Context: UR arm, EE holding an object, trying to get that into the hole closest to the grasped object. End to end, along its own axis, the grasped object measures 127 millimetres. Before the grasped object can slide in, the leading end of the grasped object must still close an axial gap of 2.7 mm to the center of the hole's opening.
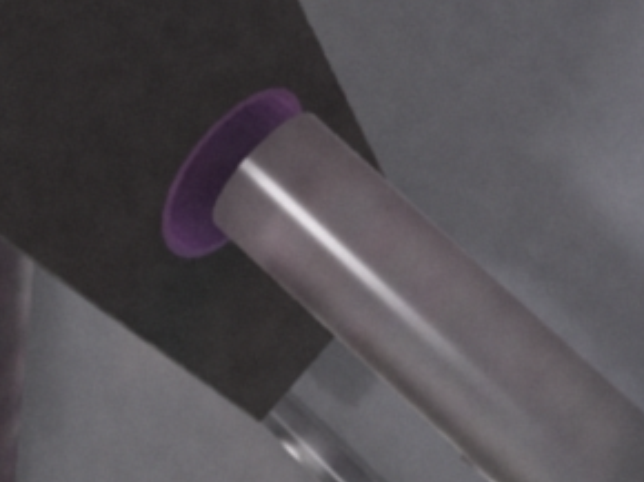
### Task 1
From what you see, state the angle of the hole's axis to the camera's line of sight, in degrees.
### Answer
62°

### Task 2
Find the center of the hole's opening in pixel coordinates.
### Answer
(236, 174)

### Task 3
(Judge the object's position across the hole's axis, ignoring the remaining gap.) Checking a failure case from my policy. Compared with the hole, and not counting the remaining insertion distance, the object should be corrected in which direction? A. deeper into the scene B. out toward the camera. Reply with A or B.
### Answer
A

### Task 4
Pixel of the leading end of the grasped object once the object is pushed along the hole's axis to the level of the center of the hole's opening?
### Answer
(243, 151)

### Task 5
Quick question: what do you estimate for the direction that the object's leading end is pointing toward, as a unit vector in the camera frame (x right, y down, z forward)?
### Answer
[-0.74, -0.65, 0.16]

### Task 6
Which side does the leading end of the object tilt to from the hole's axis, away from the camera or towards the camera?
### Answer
Towards

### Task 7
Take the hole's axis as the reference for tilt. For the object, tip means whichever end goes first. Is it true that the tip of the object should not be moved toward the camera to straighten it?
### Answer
Yes

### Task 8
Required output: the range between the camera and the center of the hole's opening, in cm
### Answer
17.6 cm

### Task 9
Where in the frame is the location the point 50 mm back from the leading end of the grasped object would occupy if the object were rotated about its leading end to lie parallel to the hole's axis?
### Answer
(539, 386)

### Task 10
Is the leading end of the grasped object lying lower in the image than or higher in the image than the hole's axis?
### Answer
Higher

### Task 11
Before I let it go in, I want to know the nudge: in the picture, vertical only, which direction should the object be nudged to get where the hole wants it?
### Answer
Down

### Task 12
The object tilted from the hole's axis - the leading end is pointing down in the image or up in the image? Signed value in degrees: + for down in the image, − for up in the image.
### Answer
-4

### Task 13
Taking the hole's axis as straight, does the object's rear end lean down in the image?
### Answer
Yes
